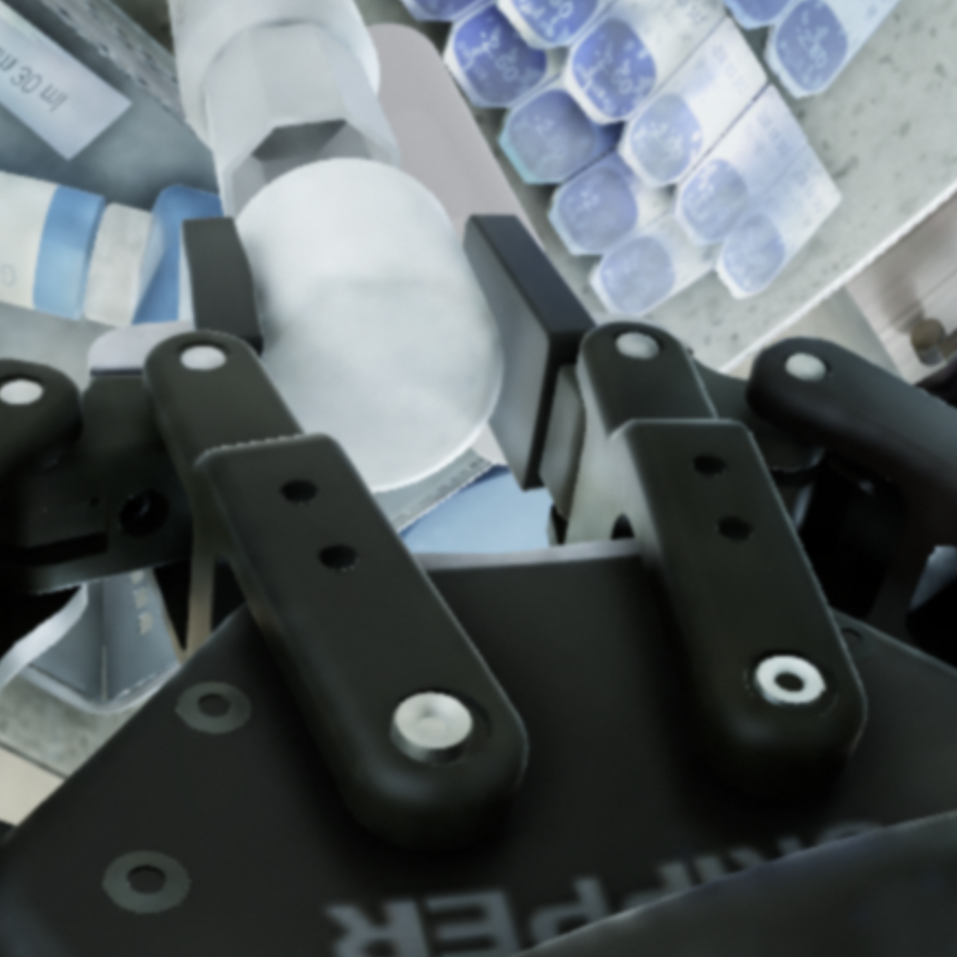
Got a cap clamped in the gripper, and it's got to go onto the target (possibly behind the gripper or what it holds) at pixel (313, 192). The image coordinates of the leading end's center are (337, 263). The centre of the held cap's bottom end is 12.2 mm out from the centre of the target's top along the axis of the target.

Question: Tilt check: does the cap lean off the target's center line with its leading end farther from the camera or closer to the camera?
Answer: farther
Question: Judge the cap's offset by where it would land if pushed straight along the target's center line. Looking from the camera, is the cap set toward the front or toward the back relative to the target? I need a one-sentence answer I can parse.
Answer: It is set toward the back.
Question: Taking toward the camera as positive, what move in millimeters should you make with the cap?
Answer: 5.0 mm
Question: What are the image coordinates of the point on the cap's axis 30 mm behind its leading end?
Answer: (372, 371)
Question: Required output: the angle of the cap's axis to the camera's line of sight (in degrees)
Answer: 27.8°
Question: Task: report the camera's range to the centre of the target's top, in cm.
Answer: 19.2 cm
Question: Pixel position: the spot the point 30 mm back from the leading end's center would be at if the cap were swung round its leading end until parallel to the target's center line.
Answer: (377, 397)
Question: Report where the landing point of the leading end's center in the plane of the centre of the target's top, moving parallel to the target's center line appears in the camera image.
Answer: (324, 218)
